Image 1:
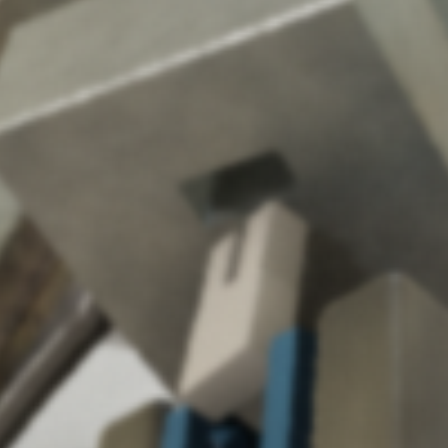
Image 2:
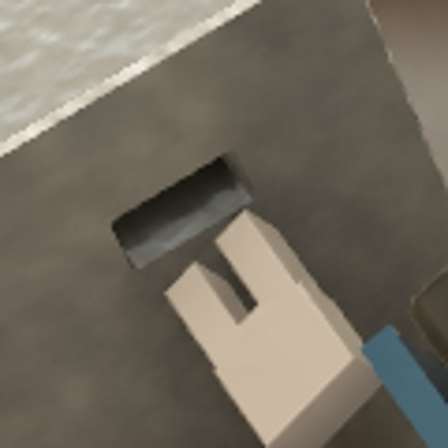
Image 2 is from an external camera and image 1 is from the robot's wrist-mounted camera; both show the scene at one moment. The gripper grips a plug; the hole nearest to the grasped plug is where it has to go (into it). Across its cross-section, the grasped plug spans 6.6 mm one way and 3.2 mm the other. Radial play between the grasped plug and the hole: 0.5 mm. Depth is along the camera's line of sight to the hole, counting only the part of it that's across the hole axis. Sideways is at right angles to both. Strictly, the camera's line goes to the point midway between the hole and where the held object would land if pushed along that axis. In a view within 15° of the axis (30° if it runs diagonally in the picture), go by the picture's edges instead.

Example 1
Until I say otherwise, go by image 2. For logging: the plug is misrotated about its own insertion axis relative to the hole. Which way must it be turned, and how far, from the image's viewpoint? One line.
clockwise 22 degrees

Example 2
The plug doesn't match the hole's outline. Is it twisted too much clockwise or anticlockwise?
anticlockwise

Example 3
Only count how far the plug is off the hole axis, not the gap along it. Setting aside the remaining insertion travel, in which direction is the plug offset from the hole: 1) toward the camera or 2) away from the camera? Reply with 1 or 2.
2

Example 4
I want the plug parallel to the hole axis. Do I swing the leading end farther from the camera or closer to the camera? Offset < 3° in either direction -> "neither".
neither

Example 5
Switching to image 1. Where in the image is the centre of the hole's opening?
(240, 189)

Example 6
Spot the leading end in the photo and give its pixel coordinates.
(259, 237)

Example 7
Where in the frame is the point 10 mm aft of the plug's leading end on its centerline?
(238, 348)

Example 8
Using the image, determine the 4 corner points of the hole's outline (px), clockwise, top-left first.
(174, 184), (277, 148), (307, 194), (205, 228)

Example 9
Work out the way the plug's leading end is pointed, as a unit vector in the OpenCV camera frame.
[0.09, -0.53, 0.85]

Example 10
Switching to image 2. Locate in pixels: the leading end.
(220, 261)

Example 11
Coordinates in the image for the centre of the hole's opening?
(183, 210)

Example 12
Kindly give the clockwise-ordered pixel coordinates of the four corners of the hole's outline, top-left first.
(109, 222), (234, 147), (257, 197), (133, 272)

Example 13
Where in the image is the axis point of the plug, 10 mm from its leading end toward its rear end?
(302, 377)

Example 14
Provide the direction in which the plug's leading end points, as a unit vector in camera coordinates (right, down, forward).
[-0.38, -0.64, 0.67]

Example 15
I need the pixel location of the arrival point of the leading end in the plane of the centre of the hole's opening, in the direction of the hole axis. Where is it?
(203, 237)

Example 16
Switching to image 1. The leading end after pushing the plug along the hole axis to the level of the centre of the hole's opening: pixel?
(263, 215)
